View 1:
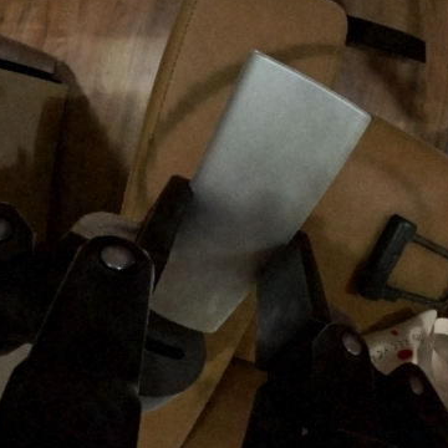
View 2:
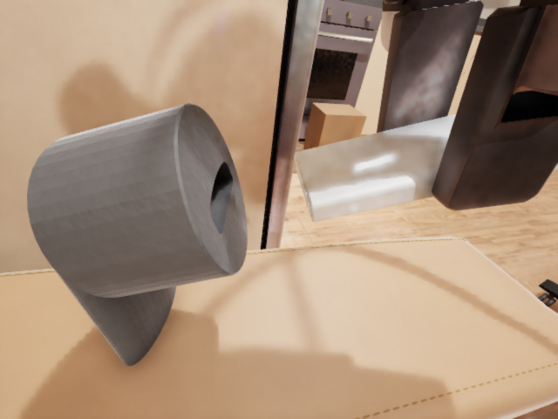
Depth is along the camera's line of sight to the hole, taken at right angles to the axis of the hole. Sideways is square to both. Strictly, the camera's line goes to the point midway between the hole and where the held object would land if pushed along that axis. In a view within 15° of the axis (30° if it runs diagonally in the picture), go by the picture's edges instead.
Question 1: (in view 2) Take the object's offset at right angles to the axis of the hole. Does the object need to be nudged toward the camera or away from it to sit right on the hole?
Away from it
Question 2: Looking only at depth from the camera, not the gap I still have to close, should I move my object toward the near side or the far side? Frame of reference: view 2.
Toward the far side.
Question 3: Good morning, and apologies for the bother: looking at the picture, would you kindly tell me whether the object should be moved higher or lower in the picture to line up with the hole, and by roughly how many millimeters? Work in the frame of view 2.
Higher, by 2 mm
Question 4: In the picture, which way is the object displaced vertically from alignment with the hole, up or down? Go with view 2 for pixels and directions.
Down
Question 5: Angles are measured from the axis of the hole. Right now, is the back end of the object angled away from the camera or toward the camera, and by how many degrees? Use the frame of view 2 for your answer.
Away from the camera, 2 degrees
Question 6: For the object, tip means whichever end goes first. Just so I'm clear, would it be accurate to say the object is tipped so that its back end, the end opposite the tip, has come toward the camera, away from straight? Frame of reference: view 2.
No
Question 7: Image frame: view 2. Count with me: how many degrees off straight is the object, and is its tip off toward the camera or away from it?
2 degrees, toward the camera.
